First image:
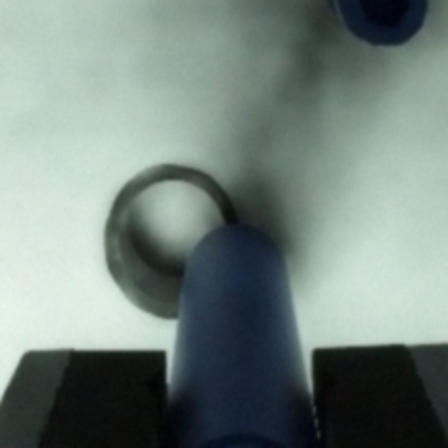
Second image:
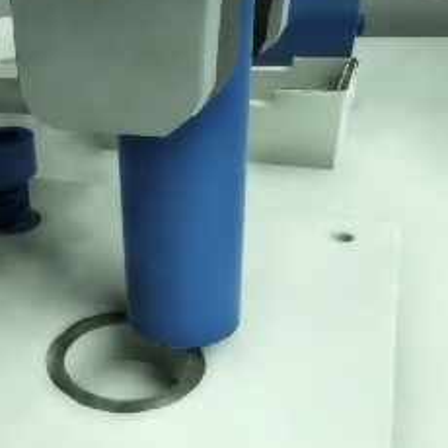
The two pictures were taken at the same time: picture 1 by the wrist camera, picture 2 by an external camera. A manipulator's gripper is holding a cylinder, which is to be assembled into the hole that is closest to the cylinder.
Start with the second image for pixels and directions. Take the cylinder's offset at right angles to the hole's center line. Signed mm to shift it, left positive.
8.1 mm
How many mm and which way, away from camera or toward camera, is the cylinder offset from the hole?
7.7 mm away from the camera.
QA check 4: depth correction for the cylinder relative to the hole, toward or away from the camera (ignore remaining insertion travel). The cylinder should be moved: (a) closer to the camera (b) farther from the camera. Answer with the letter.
a
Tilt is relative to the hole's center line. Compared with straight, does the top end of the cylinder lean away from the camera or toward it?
away
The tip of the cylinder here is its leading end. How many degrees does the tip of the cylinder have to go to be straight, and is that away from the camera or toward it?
2°, away from the camera
